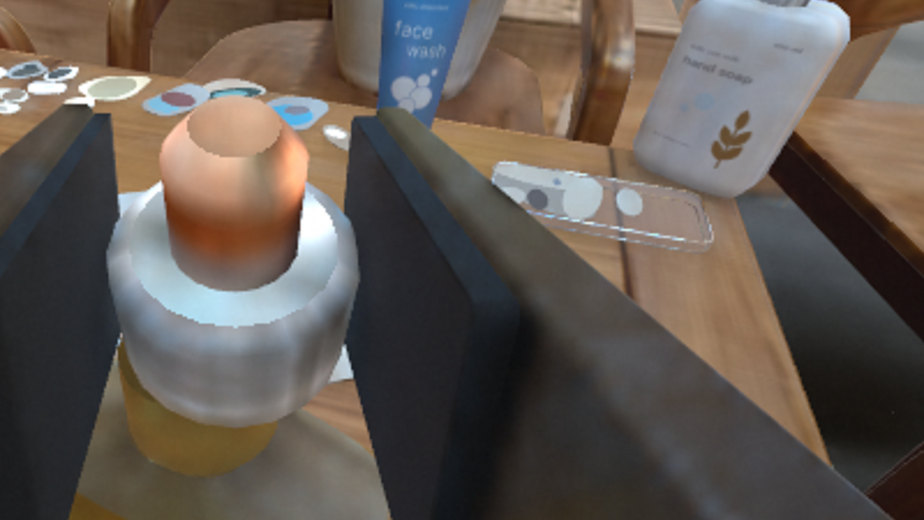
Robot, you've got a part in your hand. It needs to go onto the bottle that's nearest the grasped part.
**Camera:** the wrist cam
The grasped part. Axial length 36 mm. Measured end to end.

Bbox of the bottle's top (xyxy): [117, 294, 283, 411]
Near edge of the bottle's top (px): [200, 412]
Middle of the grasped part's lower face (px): [234, 329]
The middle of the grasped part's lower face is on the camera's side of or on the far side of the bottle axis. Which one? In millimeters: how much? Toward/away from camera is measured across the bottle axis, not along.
Camera's side, 2 mm
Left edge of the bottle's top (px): [116, 350]
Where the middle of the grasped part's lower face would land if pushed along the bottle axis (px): [234, 357]
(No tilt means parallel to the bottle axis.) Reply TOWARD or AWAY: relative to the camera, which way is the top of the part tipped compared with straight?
TOWARD
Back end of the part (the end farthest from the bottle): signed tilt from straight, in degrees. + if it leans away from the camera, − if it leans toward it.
-13°
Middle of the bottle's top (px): [200, 347]
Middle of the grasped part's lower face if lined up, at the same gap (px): [199, 319]
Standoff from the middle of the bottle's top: 6 mm
